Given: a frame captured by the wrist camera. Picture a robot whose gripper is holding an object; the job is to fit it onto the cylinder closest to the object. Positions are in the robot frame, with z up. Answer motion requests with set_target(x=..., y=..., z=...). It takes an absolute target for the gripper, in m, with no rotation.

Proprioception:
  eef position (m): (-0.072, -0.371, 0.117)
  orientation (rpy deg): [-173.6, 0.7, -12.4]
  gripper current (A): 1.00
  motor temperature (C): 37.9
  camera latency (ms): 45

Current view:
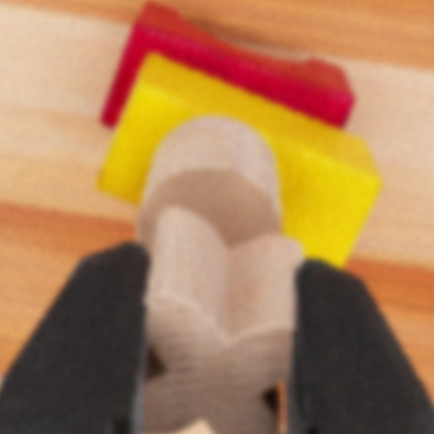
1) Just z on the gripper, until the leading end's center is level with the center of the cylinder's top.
set_target(x=-0.072, y=-0.371, z=0.097)

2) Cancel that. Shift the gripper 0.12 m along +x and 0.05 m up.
set_target(x=0.048, y=-0.371, z=0.167)
